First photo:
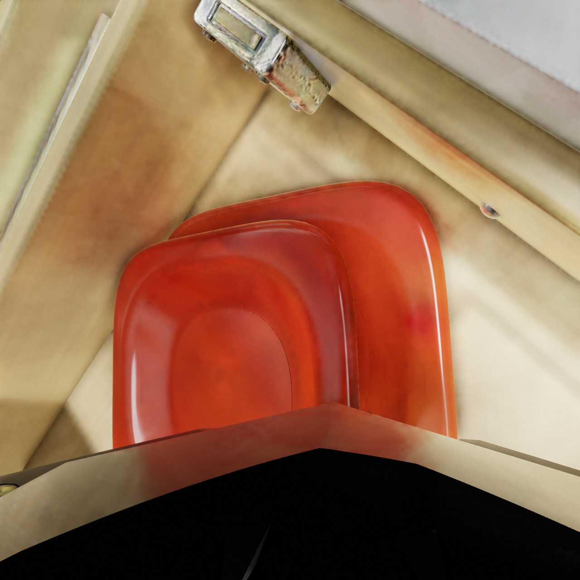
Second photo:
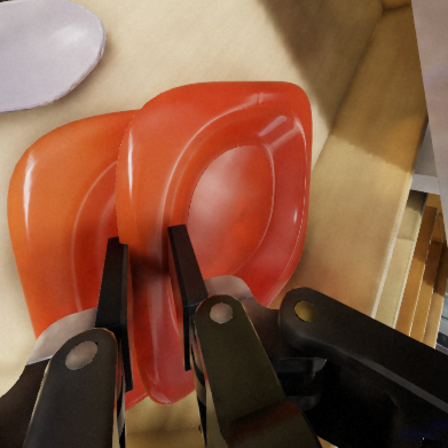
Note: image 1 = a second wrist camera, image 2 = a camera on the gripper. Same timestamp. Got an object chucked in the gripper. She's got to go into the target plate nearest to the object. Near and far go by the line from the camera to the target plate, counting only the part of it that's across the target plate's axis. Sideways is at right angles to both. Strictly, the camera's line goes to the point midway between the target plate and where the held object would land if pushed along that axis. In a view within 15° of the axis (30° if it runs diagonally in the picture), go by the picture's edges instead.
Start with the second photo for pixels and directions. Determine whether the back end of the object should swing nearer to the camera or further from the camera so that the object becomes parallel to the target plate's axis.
Nearer
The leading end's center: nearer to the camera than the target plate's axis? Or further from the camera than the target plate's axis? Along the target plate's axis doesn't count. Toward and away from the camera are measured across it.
Further
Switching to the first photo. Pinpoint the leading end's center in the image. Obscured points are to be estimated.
(226, 389)
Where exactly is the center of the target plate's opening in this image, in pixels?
(276, 356)
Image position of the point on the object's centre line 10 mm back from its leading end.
(211, 392)
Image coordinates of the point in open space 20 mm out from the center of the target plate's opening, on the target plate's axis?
(254, 362)
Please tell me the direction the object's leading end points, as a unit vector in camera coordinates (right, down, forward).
[0.57, 0.05, 0.82]
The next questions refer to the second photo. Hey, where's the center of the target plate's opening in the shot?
(198, 238)
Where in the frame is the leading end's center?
(236, 209)
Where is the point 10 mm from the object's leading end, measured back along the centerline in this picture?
(250, 214)
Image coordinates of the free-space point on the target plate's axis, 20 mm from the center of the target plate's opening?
(219, 252)
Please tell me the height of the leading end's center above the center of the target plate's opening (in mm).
12 mm
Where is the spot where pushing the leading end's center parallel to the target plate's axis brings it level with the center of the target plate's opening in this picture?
(224, 203)
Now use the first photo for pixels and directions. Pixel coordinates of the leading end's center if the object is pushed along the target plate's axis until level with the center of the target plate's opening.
(241, 383)
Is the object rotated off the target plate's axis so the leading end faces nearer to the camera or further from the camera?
Nearer
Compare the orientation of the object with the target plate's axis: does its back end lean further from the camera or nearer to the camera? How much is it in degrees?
Further, 5°
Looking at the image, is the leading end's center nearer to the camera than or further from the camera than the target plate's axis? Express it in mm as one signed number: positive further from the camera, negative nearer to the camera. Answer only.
25
